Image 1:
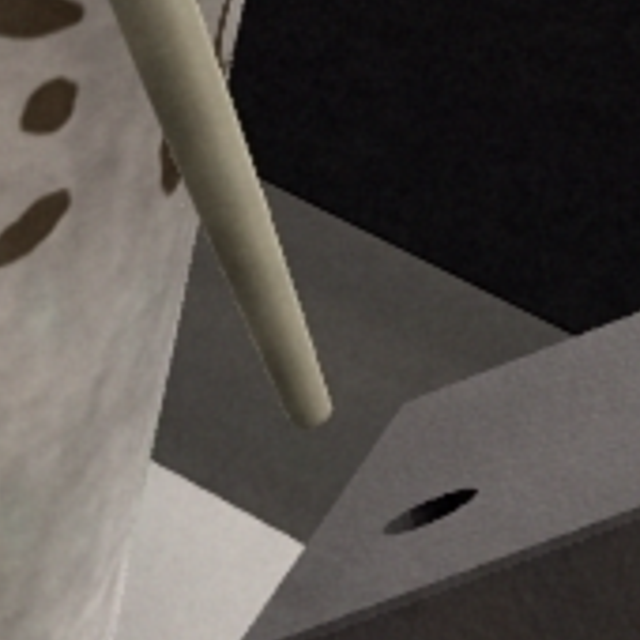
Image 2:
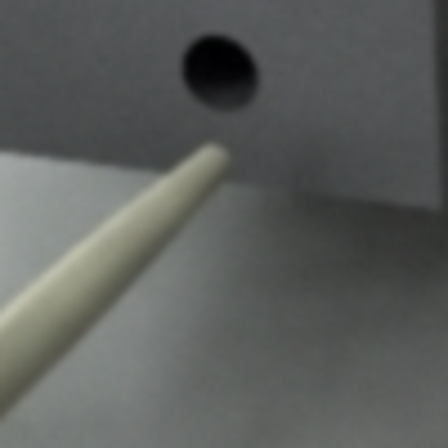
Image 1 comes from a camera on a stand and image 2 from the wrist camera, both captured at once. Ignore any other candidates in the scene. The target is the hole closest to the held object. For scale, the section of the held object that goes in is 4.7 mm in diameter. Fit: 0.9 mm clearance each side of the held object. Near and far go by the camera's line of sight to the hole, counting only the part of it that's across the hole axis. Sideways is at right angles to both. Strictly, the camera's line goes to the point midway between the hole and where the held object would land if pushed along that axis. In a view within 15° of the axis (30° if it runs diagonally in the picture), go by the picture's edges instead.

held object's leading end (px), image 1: (313, 421)
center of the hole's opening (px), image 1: (429, 511)
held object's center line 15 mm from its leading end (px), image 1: (229, 198)
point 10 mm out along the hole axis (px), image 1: (364, 367)
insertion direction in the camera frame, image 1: [0.40, 0.91, 0.15]
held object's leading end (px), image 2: (216, 160)
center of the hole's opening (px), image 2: (220, 73)
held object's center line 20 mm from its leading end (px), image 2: (121, 251)
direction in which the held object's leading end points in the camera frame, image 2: [0.44, -0.31, 0.84]
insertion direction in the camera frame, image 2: [0.51, -0.39, 0.77]
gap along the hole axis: 8.6 mm
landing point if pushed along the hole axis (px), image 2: (262, 117)
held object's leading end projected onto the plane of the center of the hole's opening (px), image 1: (369, 546)
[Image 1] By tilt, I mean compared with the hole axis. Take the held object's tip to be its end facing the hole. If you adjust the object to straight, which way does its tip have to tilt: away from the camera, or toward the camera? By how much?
Toward the camera, 7 degrees
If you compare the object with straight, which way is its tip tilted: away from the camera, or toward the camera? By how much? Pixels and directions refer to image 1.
Away from the camera, 7 degrees
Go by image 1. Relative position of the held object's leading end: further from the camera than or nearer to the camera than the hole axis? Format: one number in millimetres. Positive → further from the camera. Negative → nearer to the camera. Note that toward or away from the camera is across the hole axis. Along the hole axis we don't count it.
-2.2
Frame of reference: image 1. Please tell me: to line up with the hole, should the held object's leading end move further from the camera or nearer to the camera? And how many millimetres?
2.2 mm further
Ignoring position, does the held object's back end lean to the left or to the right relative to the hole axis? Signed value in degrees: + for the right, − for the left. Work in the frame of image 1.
4
